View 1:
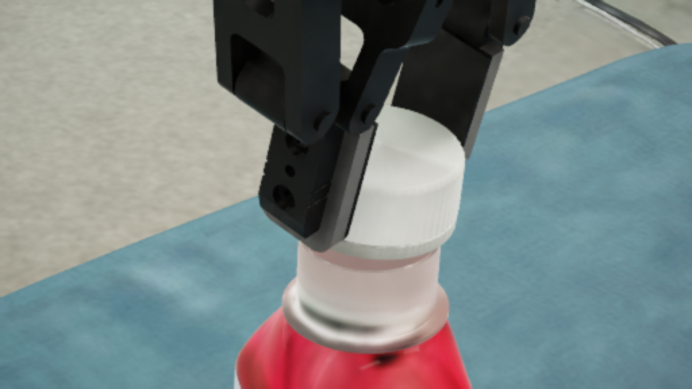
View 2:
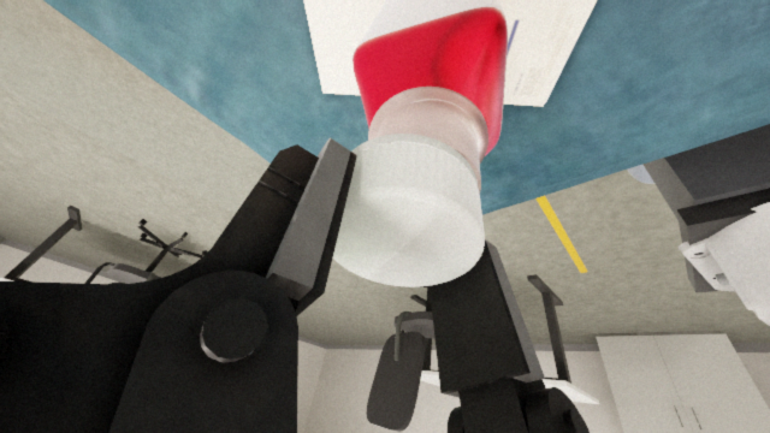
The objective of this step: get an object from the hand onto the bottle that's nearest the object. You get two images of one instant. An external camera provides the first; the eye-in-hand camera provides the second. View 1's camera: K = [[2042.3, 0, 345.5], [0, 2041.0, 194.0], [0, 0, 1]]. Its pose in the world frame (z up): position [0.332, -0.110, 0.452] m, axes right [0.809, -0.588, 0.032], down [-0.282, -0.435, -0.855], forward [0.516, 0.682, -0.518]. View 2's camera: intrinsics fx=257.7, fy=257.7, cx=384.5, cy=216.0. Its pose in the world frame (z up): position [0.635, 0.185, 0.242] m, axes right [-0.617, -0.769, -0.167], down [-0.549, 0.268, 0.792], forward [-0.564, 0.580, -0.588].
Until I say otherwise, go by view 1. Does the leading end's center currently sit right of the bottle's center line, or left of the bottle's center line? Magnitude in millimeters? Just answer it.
0.2 mm right
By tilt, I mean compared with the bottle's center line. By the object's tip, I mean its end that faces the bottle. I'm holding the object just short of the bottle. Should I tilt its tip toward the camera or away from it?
Toward the camera.
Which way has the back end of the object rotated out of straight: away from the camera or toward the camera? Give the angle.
Toward the camera, 2°
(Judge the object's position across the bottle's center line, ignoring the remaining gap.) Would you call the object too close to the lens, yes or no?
No
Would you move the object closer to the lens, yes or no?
Yes
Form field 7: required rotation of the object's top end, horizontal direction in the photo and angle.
Left, 4°
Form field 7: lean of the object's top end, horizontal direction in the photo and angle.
Right, 4°
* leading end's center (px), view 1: [371, 212]
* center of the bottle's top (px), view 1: [370, 233]
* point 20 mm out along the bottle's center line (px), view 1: [373, 162]
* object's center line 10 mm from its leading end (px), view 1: [376, 177]
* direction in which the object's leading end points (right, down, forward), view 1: [-0.10, 0.83, 0.55]
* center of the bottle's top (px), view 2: [420, 189]
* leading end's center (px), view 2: [404, 196]
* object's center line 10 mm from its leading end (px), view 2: [401, 222]
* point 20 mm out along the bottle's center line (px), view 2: [413, 247]
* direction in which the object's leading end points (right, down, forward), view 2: [0.13, -0.75, 0.64]
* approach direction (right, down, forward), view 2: [0.17, -0.79, 0.59]
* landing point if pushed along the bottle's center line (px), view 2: [405, 187]
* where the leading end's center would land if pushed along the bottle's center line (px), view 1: [371, 224]
